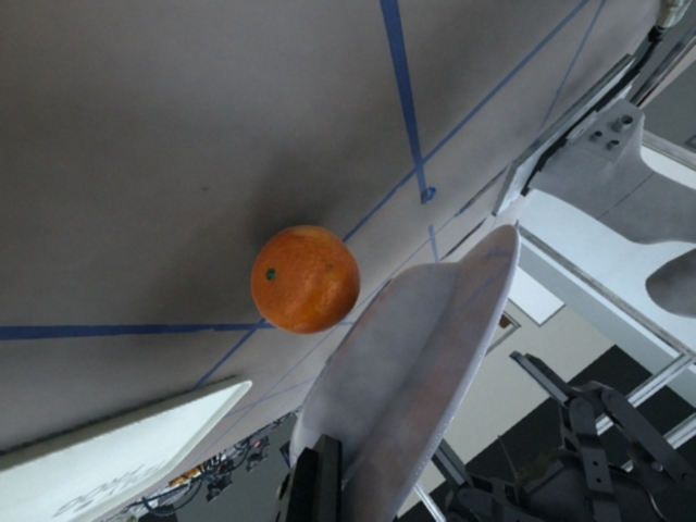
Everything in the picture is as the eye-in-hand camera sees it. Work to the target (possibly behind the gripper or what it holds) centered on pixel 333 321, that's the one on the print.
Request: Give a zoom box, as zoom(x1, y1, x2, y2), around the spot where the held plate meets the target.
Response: zoom(250, 250, 450, 450)
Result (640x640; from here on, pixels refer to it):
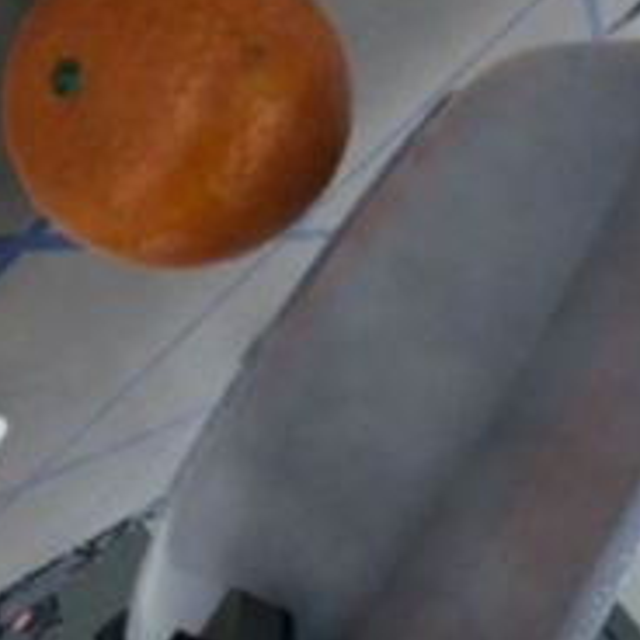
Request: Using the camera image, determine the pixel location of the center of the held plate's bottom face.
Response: (318, 295)
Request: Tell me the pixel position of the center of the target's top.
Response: (268, 227)
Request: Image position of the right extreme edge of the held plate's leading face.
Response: (454, 98)
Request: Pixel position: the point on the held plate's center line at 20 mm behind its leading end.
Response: (398, 355)
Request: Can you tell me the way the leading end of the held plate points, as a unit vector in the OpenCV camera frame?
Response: [-0.81, -0.54, 0.24]
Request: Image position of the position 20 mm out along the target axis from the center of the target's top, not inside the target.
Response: (325, 302)
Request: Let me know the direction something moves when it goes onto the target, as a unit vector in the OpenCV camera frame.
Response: [-0.61, -0.69, 0.39]
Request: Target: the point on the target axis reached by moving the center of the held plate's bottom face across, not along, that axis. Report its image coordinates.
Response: (319, 294)
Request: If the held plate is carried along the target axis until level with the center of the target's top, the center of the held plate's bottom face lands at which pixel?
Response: (267, 228)
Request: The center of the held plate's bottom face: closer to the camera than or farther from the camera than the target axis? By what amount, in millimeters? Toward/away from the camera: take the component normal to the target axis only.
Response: Can't tell exactly from this view: probably between 3 mm closer and 10 mm farther. A closer look or another angle would help.
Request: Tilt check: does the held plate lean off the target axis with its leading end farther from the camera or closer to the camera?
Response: Closer
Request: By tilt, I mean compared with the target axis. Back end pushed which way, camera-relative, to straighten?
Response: Toward the camera.
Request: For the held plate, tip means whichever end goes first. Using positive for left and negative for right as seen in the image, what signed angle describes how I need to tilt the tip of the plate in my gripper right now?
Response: -15°
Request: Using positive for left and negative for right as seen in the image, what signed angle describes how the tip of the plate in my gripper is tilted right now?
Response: 15°
